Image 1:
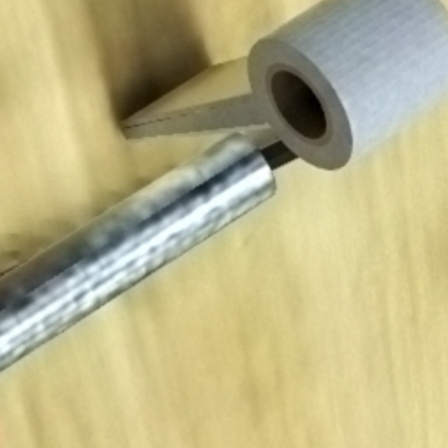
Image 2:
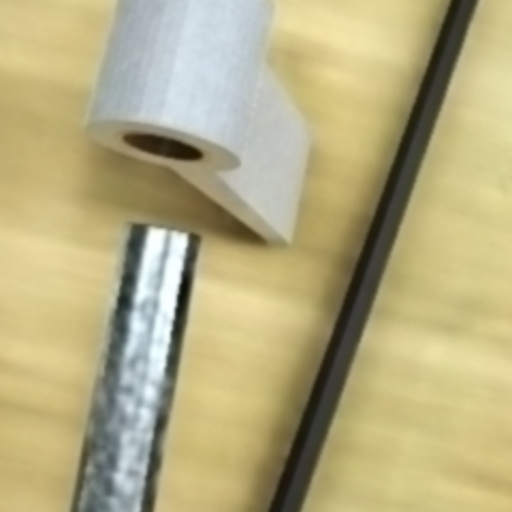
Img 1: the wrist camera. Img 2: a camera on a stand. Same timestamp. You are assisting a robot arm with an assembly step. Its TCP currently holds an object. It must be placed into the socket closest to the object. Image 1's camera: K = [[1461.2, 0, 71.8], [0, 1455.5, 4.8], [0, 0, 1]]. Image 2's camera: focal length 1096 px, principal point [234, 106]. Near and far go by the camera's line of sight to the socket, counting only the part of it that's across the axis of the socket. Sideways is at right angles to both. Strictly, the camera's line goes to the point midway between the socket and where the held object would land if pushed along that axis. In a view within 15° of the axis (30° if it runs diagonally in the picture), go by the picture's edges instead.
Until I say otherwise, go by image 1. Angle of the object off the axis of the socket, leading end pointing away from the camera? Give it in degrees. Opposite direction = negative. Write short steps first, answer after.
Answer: If it were straight, the object would be seen about 63° from end-on
It's seen about 70° from end-on
Its back end leans 70 - 63 = 7° away from the camera, so its leading end points toward the camera
=> -7

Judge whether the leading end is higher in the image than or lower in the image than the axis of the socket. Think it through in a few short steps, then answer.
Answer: Leading end at [253, 162], socket at [298, 105]
Gap along the axis ≈ 10.9 mm
Pushed straight in, it lands at [312, 124]
Its miss has a component of 23.5 px down in the image
Scale that way ≈ 7.21 px/mm
Offset = 23.5 / 7.21 = 3.3 mm
=> Lower

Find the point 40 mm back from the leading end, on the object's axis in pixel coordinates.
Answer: [6, 319]

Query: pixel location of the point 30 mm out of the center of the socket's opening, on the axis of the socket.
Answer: [131, 214]

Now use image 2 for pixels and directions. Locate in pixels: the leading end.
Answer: [163, 229]

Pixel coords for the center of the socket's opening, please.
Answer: [162, 147]

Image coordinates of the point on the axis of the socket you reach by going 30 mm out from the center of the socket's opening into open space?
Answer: [108, 375]

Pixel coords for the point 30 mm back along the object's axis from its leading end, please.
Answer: [120, 471]

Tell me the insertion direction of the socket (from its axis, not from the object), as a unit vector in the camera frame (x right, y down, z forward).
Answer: [0.21, -0.94, 0.28]

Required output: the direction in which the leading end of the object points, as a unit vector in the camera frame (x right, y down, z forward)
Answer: [0.17, -0.97, 0.17]

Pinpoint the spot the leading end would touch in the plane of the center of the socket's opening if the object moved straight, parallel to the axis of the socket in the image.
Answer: [182, 147]
